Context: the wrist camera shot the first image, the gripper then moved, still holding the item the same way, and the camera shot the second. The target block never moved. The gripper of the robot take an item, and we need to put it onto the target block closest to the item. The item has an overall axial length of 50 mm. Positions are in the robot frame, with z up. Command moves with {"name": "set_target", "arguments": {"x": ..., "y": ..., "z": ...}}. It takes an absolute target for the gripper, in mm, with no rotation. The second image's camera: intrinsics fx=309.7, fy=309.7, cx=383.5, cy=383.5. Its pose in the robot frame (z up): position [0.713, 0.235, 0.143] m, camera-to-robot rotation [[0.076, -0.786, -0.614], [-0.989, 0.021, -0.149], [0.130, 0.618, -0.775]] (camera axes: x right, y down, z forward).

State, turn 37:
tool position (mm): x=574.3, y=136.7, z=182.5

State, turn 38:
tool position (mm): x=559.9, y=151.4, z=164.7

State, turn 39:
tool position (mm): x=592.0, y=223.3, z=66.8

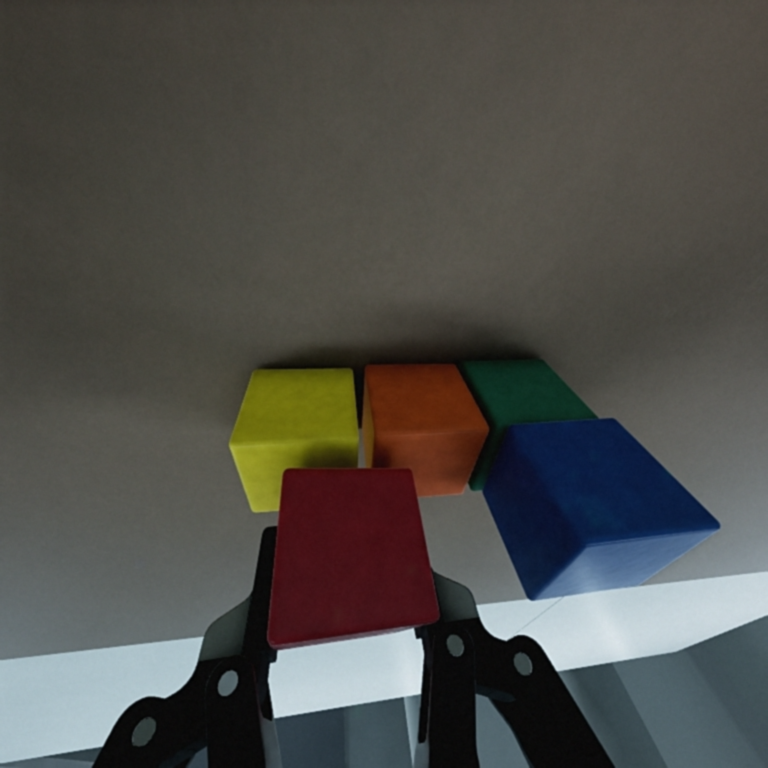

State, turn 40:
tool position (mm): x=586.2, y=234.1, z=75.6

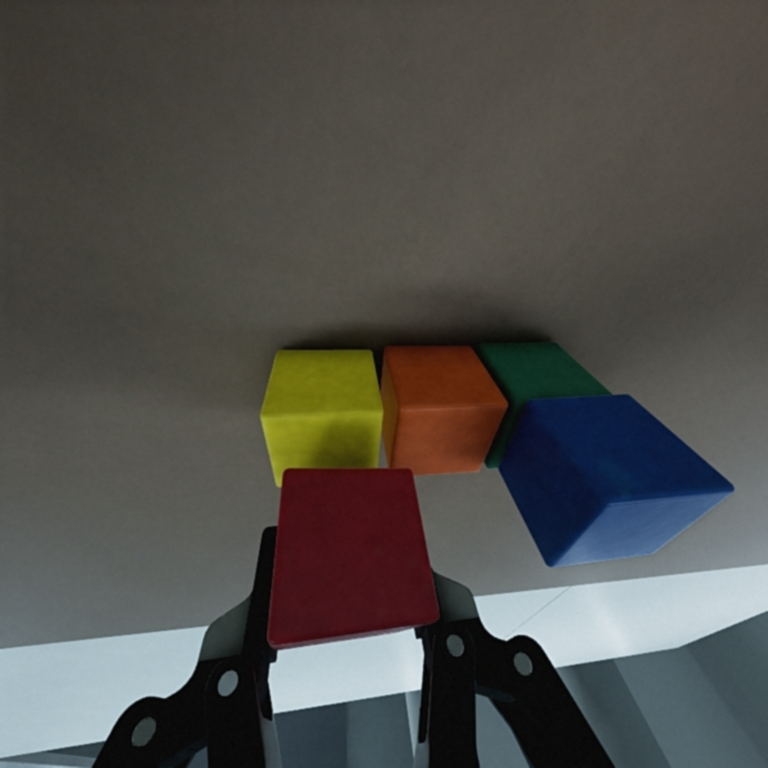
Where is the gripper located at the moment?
x=586.2, y=234.1, z=75.6
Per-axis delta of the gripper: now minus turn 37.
x=11.9, y=97.4, z=-106.9
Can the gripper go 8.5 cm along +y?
{"name": "set_target", "arguments": {"x": 586.2, "y": 319.1, "z": 75.6}}
